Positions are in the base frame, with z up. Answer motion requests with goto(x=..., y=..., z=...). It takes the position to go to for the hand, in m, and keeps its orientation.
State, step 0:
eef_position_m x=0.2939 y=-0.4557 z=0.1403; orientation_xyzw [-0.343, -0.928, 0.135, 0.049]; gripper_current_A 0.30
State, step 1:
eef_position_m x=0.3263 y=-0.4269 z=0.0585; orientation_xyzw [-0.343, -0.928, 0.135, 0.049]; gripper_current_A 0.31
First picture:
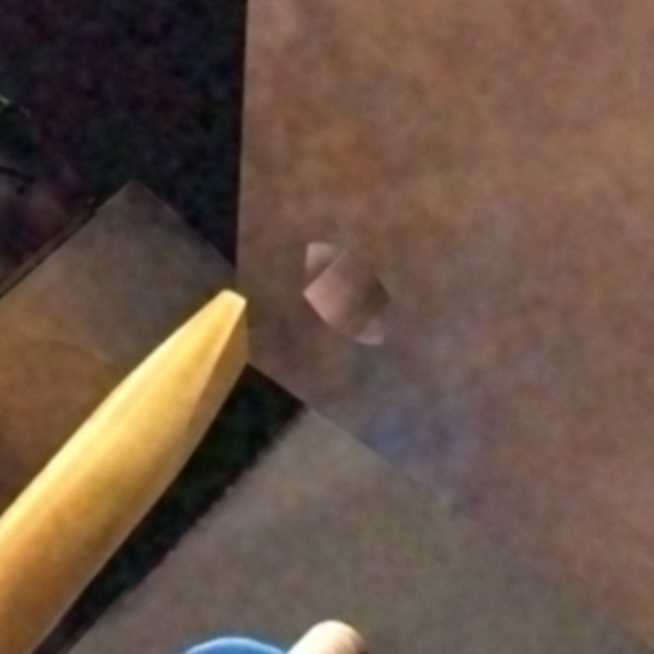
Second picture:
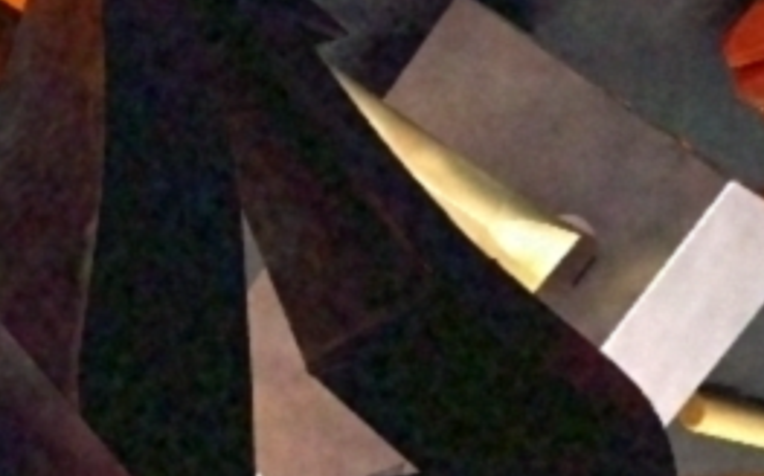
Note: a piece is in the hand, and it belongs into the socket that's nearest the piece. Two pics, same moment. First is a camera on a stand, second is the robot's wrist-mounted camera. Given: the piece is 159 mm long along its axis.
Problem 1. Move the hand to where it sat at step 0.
goto(x=0.2939, y=-0.4557, z=0.1403)

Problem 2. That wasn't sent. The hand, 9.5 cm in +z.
goto(x=0.3263, y=-0.4269, z=0.1535)
